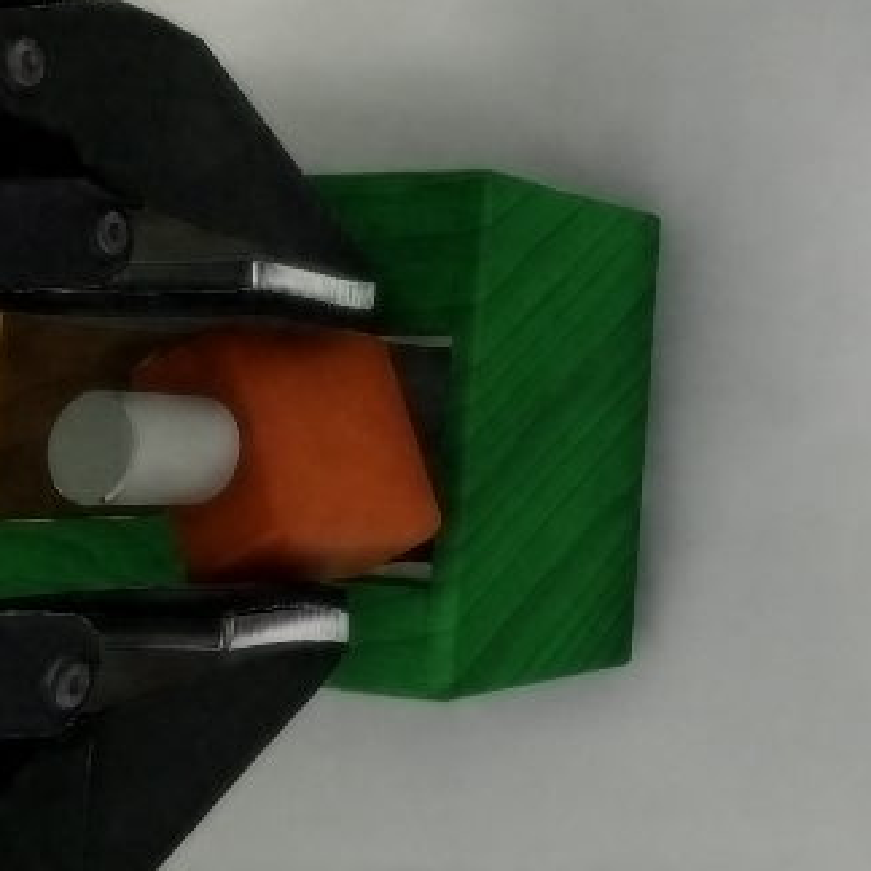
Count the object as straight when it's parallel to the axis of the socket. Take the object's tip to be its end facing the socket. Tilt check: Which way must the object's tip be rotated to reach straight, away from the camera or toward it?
The tip must be rotated 3° toward the camera.

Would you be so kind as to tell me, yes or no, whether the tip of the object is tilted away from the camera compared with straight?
Yes

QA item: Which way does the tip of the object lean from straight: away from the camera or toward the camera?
The tip leans 3° away from the camera.

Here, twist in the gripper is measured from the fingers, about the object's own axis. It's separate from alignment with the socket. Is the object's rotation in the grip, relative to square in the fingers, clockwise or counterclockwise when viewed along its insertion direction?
Counterclockwise

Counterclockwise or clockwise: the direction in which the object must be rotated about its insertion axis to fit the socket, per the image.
clockwise

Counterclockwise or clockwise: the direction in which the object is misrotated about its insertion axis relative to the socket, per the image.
counterclockwise

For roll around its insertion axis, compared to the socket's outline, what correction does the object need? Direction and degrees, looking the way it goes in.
Clockwise 27°
